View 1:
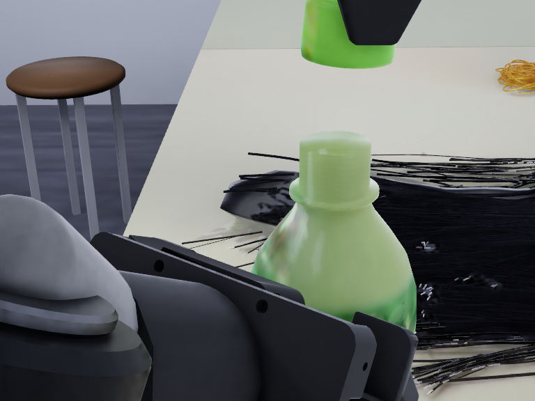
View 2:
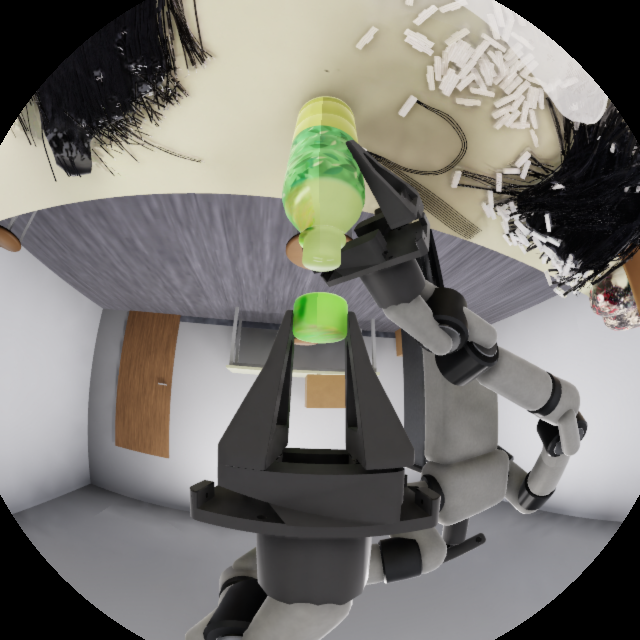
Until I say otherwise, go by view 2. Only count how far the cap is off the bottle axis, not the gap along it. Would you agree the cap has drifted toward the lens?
Yes
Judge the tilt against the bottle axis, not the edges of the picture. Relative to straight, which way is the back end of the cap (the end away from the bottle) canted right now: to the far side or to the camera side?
Camera side
